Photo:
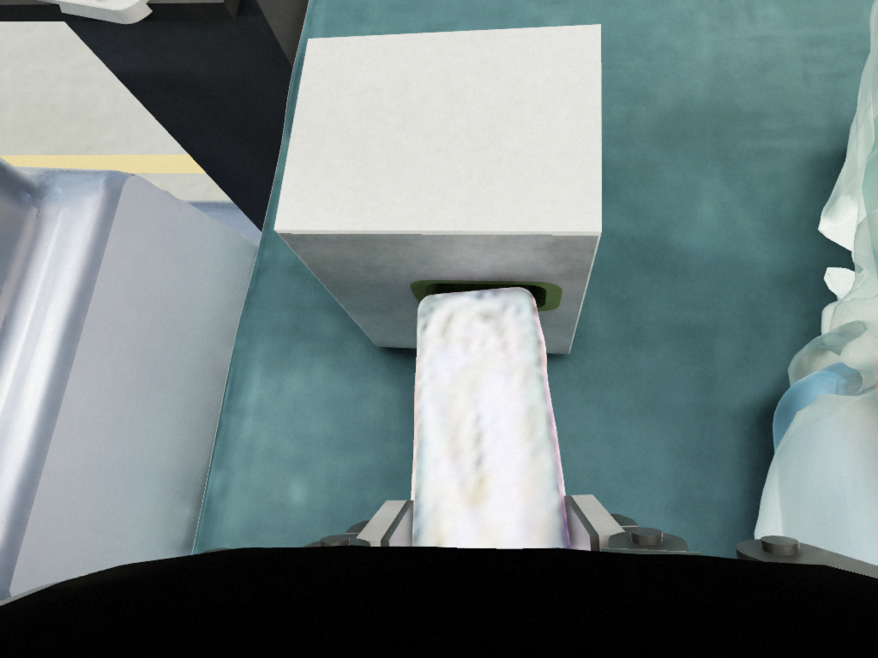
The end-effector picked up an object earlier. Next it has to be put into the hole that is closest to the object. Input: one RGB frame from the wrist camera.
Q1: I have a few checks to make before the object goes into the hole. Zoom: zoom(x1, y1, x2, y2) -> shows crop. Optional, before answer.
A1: zoom(250, 210, 620, 580)
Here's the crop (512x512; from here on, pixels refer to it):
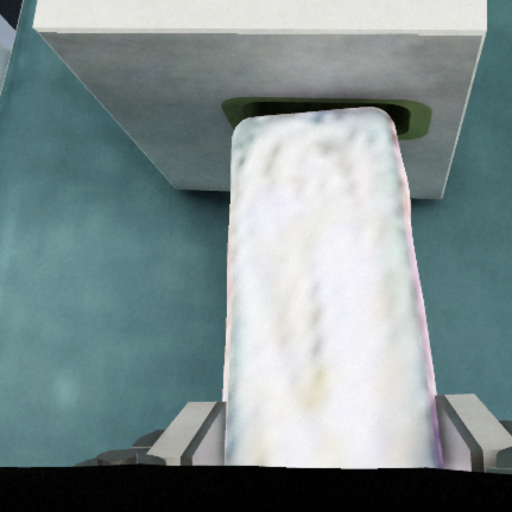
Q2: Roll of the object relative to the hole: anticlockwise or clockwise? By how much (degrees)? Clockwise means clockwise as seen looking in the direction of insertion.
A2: 1° clockwise
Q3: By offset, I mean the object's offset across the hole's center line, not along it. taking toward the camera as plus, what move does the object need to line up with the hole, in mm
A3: -5.4 mm
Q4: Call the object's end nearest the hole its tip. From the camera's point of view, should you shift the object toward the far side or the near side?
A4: The far side
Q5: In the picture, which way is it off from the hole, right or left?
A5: left
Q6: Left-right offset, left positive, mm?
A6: 2.7 mm
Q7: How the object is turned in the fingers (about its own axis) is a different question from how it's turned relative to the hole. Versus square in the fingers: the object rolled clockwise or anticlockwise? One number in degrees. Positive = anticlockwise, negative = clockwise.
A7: 1
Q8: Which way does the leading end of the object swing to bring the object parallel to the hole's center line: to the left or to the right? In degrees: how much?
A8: 6° right
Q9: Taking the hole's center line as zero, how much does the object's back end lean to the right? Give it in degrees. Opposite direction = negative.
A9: 6
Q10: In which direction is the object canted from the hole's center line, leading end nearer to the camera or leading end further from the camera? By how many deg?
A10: 17° further
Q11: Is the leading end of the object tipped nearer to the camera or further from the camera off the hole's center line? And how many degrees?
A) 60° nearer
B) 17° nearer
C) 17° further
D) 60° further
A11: C
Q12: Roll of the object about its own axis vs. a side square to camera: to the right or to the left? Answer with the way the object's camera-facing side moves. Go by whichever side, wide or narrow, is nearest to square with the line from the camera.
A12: left
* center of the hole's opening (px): (326, 119)
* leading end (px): (314, 129)
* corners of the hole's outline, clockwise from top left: (238, 100), (411, 104), (408, 137), (252, 133)
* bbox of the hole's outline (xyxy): [238, 100, 411, 137]
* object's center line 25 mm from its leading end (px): (320, 226)
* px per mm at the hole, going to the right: 4.4
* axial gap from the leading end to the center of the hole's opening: 0.0045 m
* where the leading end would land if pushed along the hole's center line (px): (315, 110)
